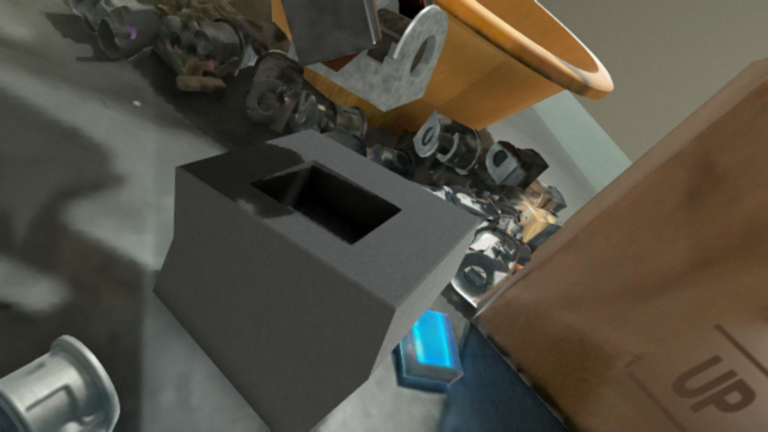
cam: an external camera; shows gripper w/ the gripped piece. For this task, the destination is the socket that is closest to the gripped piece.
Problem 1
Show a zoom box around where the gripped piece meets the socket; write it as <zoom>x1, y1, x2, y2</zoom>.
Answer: <zoom>150, 0, 490, 340</zoom>
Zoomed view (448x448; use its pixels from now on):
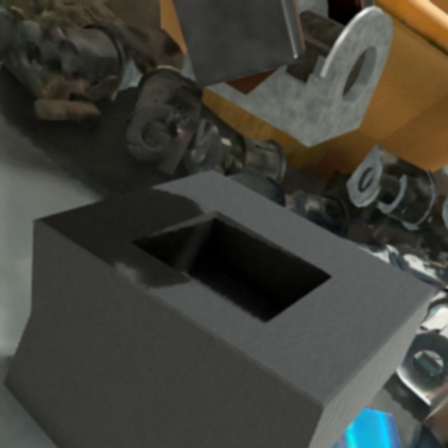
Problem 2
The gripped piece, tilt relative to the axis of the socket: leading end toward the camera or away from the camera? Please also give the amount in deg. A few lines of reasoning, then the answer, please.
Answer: Leading end at [274, 102]
20 mm back along its center line: [300, 20]
If it were straight, that would be at [295, 17]
The difference has a component of 0.7 px toward the camera
At about 0.62 px/mm, that's 0.7 / 0.62 = 1.1 mm
Its back end leans asin(1.1 / 20) = 3° that way, so its leading end points away from the camera
Answer: away, 3°
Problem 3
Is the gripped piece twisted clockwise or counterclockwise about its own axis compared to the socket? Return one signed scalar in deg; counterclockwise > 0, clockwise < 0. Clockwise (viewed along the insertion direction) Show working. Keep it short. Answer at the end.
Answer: Across its leading end, its midline runs from [216, 70] to [335, 136]
Matched to the socket, that would run from [218, 69] to [334, 137]
So it's rolled about 3° counterclockwise
Answer: 3
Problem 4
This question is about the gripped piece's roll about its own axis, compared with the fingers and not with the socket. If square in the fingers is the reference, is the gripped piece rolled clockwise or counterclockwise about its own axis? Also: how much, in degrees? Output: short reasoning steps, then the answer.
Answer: Across its leading end, its midline runs from [216, 70] to [335, 136]
Square in the fingers, that would run from [218, 69] to [334, 137]
So it's rolled about 2° counterclockwise
Answer: counterclockwise, 2°
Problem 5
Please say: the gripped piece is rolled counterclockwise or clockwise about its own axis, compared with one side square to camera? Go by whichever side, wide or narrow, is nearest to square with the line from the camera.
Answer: clockwise
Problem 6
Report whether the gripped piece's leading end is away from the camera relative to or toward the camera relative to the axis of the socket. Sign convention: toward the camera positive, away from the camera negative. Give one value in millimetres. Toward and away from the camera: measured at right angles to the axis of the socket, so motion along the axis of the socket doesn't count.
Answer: -18.6
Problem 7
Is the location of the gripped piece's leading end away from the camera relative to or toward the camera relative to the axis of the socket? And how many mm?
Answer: away, 18.6 mm
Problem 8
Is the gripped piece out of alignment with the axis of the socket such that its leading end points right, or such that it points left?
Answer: left
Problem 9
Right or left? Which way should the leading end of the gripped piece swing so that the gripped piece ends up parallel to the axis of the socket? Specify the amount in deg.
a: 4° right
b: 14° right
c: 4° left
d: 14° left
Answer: a
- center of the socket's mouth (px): [236, 259]
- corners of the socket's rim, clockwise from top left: [129, 241], [215, 209], [333, 275], [263, 324]
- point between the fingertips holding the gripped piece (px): [293, 64]
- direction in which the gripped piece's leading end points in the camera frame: [-0.33, 0.77, 0.55]
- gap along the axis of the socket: 35.6 mm
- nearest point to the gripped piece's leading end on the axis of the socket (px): [269, 124]
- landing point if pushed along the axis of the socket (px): [244, 226]
